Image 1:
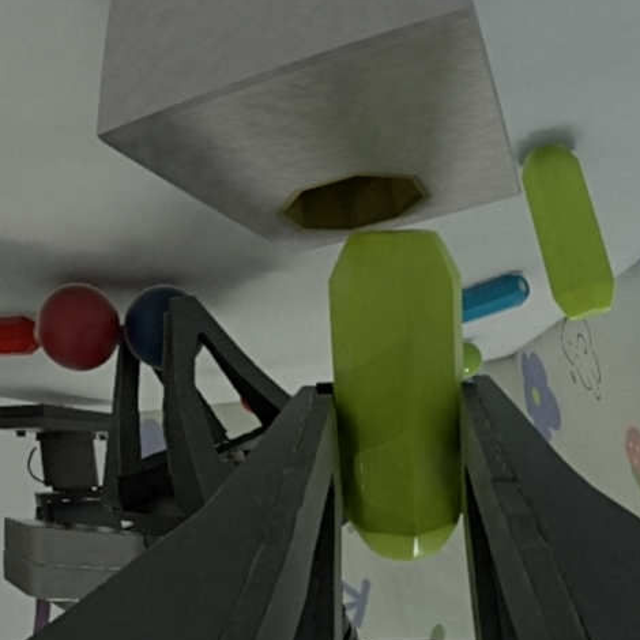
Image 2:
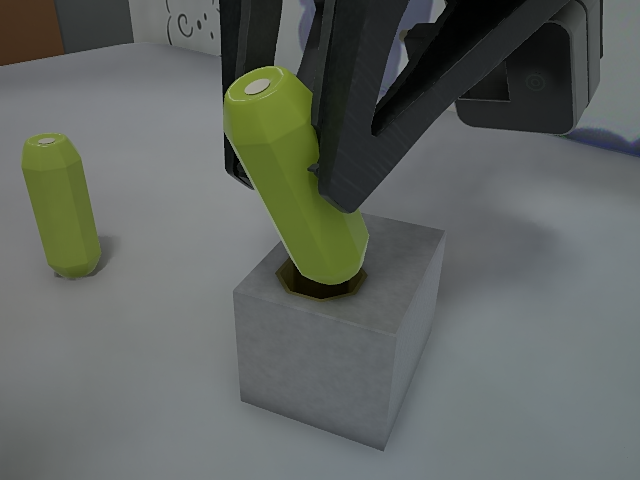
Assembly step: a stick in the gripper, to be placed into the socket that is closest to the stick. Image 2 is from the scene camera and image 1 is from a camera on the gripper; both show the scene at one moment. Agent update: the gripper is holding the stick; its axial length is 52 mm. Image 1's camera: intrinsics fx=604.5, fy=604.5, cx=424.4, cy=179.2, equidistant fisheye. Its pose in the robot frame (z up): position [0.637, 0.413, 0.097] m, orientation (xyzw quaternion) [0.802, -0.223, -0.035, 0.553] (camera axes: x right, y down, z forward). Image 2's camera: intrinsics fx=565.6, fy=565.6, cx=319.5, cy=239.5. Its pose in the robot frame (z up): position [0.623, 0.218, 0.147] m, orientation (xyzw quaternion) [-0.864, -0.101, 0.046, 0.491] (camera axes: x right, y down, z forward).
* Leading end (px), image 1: [393, 231]
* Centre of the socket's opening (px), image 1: [353, 205]
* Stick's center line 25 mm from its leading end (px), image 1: [399, 393]
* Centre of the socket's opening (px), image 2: [321, 274]
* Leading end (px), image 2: [337, 265]
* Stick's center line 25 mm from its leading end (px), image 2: [304, 190]
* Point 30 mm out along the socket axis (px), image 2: [324, 167]
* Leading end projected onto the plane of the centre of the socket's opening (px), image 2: [337, 281]
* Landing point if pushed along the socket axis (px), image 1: [388, 200]
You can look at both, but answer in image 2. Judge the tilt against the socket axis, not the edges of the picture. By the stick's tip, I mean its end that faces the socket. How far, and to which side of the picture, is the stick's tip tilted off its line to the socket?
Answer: 19.2° to the right
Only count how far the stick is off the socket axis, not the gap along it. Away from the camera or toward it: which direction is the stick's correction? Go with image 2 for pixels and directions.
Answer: Away from the camera.
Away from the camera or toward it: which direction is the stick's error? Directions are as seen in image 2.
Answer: Toward the camera.
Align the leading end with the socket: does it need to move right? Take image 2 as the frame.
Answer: No
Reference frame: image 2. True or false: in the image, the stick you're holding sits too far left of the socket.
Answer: False
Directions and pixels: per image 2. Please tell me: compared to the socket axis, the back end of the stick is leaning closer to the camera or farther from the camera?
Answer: Closer
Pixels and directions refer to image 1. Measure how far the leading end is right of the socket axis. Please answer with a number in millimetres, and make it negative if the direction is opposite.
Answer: 5.2
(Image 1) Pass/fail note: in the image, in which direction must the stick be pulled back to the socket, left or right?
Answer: Left
